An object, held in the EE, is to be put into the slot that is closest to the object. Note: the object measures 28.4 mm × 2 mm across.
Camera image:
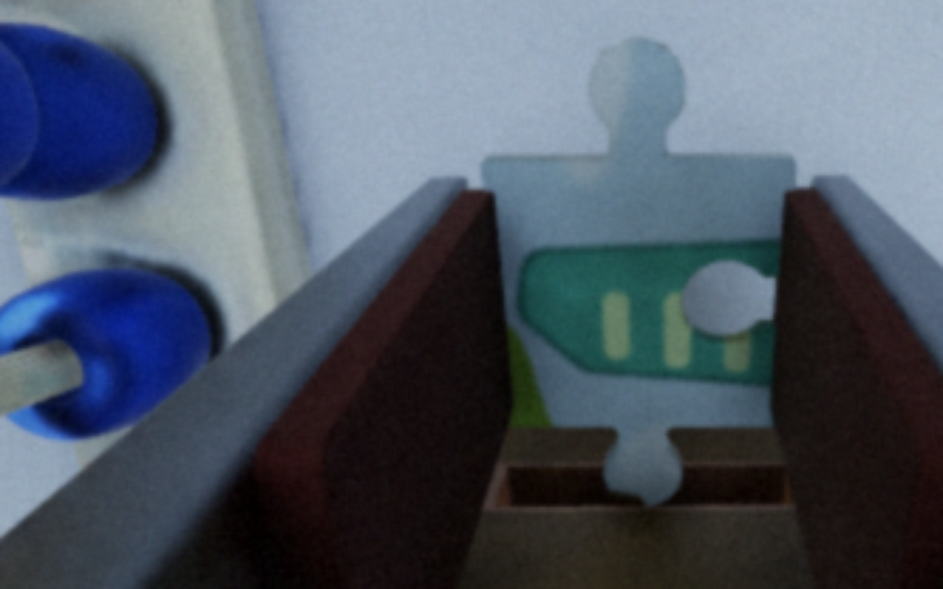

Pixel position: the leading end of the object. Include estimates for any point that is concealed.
[643, 501]
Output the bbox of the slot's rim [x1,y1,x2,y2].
[493, 465, 795, 507]
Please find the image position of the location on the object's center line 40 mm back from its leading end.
[638, 142]
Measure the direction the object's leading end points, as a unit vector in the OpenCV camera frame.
[0.00, 0.92, 0.40]
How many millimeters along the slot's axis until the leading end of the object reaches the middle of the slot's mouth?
0.6 mm
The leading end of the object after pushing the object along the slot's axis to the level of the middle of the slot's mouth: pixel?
[643, 504]
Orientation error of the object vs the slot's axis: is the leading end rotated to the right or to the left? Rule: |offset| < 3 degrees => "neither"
neither
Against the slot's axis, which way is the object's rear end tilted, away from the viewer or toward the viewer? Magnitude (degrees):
away, 2 degrees
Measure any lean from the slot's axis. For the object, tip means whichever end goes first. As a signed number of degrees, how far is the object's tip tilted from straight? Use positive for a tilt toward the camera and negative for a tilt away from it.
+2°
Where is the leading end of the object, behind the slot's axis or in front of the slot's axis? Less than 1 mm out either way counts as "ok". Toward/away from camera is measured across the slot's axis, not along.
in front
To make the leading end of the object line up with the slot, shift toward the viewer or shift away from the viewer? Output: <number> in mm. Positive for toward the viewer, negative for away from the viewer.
-3.3
